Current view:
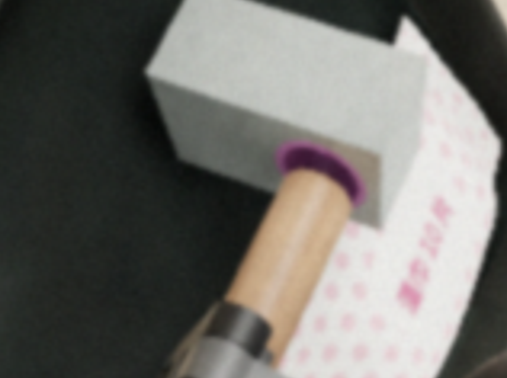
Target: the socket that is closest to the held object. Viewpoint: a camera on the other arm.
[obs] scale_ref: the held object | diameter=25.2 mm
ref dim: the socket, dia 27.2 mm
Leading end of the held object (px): [319, 192]
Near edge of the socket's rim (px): [330, 156]
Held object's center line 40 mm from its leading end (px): [271, 293]
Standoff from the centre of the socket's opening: 2 mm
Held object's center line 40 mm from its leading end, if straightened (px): [270, 294]
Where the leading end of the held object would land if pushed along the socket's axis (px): [322, 186]
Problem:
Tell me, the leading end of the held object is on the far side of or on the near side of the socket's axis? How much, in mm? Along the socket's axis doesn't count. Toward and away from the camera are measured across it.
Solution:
Far side, 5 mm
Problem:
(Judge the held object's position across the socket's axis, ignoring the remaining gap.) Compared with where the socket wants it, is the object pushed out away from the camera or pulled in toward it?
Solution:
Pushed out
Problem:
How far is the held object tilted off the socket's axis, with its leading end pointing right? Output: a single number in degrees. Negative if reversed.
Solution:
0
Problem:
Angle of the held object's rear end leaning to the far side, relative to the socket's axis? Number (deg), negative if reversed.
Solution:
-1
